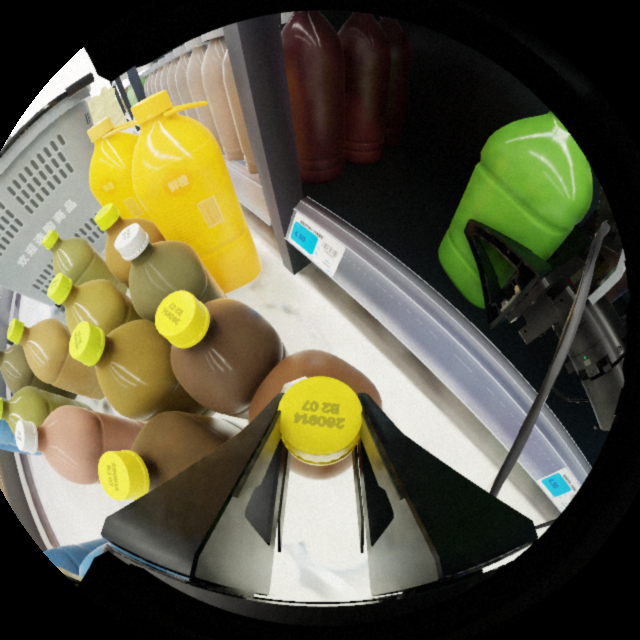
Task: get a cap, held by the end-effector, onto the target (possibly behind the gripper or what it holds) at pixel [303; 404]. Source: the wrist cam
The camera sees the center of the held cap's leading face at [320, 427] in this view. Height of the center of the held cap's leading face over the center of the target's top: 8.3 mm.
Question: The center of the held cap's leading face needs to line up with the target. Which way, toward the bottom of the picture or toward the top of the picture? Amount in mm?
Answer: up, 10 mm

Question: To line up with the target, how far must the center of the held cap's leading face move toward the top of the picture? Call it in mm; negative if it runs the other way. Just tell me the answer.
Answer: 10

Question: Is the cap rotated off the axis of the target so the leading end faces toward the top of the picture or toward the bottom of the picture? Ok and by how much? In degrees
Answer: down, 16.3°

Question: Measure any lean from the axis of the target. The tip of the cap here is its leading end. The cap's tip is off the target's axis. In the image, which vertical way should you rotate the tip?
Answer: Up
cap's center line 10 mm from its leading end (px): [320, 419]
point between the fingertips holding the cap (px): [320, 406]
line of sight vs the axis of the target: 8.7°
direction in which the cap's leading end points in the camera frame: [0.01, 0.66, 0.75]
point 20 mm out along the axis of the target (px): [297, 398]
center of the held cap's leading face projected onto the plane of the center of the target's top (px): [321, 427]
